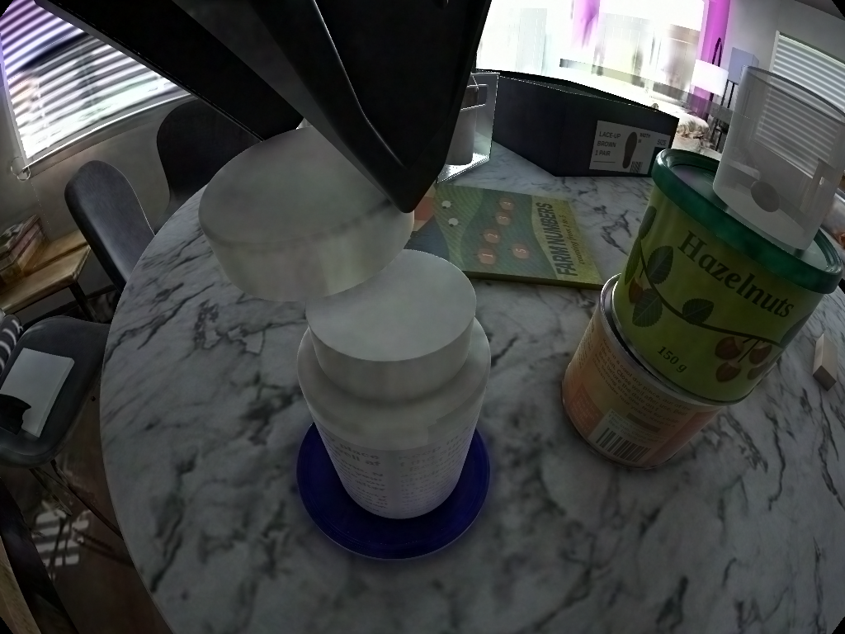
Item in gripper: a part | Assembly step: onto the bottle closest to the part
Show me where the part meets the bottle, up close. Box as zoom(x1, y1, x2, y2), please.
zoom(50, 0, 570, 520)
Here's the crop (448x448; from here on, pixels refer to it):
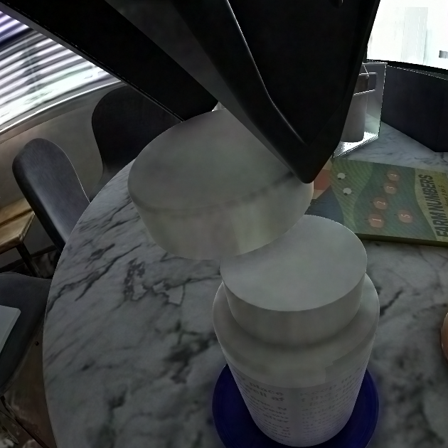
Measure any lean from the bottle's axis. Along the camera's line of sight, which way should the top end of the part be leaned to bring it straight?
Away from the camera
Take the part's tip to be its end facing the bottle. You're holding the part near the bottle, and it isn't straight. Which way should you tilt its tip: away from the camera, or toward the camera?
toward
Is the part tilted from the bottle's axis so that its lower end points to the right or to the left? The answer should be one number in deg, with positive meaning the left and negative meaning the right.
-4
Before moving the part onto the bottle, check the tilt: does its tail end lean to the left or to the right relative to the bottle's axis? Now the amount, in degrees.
Left, 4 deg
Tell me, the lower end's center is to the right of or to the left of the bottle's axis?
Left
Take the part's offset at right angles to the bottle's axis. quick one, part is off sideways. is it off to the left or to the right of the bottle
to the left
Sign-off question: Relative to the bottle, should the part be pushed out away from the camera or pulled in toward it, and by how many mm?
In toward the camera, 11.6 mm
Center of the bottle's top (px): [293, 253]
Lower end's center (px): [227, 192]
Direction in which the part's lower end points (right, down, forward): [-0.01, 0.57, 0.82]
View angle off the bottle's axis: 50 deg
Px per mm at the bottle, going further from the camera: 2.4
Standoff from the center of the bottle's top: 14.6 mm
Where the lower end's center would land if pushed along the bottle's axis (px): [234, 236]
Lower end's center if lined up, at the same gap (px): [291, 207]
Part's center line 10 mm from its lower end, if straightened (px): [222, 158]
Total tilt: 12 deg
